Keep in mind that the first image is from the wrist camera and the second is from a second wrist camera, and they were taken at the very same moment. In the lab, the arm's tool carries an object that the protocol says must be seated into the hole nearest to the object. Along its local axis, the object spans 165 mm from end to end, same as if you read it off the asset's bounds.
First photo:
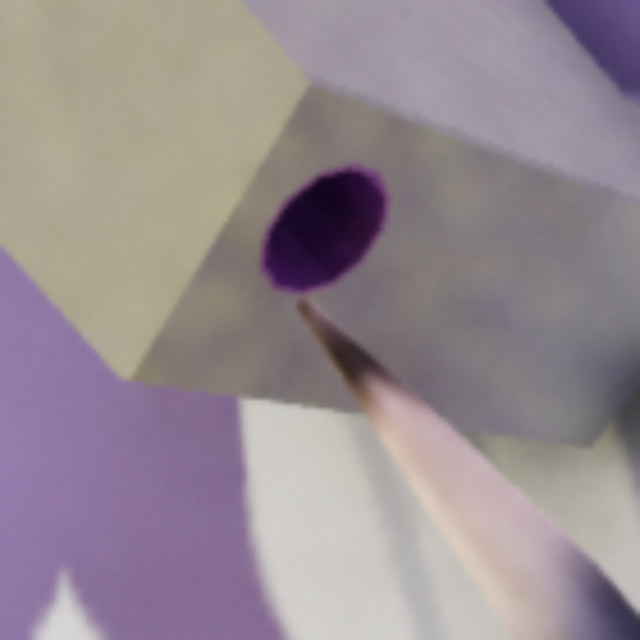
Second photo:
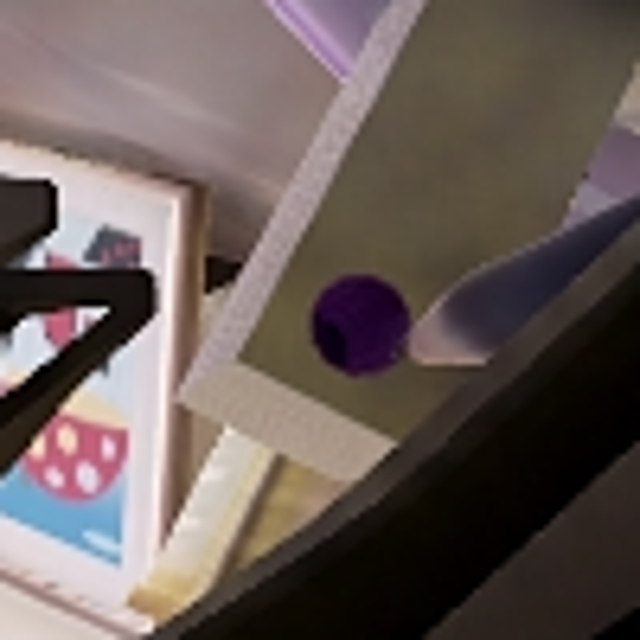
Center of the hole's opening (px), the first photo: (325, 231)
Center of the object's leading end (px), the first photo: (303, 304)
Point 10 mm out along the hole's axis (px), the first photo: (442, 366)
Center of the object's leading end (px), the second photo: (397, 354)
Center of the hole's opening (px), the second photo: (361, 325)
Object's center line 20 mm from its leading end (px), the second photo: (477, 321)
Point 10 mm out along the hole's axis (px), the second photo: (389, 310)
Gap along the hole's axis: 2 mm
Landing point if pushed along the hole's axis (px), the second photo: (392, 356)
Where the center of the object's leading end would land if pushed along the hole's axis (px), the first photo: (280, 277)
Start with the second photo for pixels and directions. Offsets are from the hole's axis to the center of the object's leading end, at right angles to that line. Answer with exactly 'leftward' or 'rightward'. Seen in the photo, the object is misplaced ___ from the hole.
rightward
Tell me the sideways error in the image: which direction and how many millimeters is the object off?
Right, 3 mm
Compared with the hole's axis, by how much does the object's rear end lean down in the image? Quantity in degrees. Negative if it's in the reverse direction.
-1.4
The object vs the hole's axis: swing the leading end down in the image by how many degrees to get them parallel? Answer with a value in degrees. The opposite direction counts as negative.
-1.4
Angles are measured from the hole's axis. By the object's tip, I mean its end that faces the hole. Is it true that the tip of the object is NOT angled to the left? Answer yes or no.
no
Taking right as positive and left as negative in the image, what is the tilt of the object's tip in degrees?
-3.2°
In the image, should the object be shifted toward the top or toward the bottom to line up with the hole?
Toward the top
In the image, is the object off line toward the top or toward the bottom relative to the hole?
Toward the bottom
